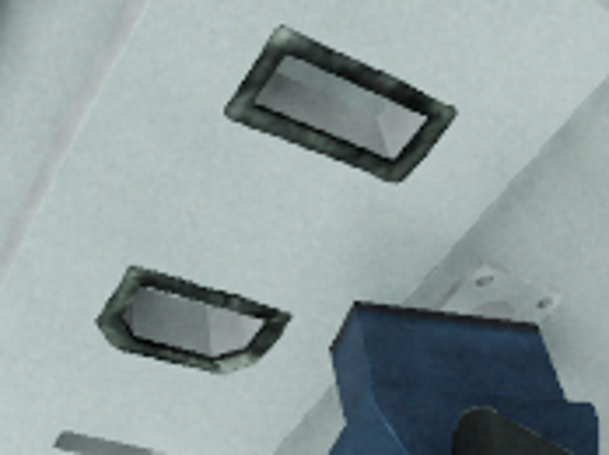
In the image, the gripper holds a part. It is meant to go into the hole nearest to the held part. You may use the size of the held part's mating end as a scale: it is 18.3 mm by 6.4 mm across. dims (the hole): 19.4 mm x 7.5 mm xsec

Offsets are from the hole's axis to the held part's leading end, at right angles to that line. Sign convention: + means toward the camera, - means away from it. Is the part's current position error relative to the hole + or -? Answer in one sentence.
The error is -.
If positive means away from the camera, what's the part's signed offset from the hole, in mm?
+3.4 mm
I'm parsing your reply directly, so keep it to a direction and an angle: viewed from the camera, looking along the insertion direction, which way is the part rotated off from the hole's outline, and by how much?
counterclockwise 12°
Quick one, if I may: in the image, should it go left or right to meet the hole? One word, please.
left
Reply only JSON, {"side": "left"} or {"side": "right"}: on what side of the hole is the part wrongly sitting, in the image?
{"side": "right"}
